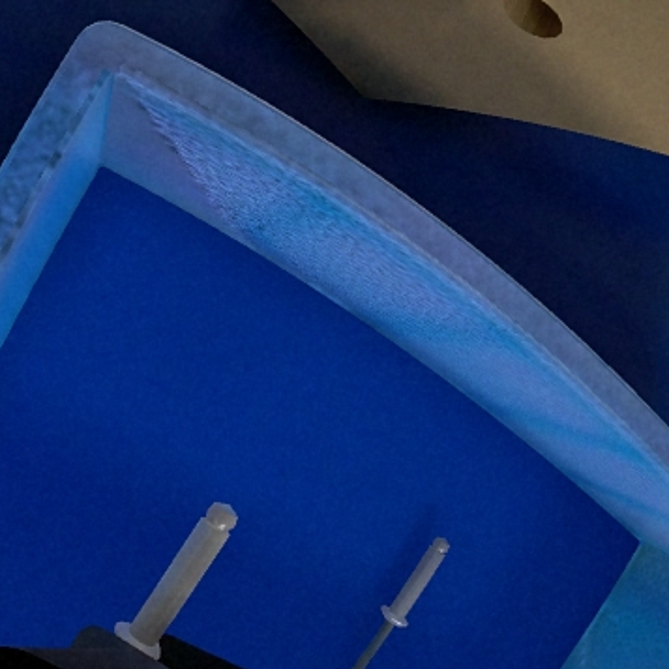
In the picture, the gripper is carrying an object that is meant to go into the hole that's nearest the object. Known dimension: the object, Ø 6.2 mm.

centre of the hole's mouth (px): (532, 15)
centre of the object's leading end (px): (229, 504)
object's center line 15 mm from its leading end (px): (151, 622)
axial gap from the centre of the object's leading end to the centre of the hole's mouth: 68 mm
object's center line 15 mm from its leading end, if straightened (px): (153, 624)
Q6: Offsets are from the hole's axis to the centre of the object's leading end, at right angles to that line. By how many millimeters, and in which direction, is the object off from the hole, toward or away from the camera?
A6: 3 mm toward the camera
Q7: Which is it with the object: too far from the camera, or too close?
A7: Too close to the camera, 3 mm.
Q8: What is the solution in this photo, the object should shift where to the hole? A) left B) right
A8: B
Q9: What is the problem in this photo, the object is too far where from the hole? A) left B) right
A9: A
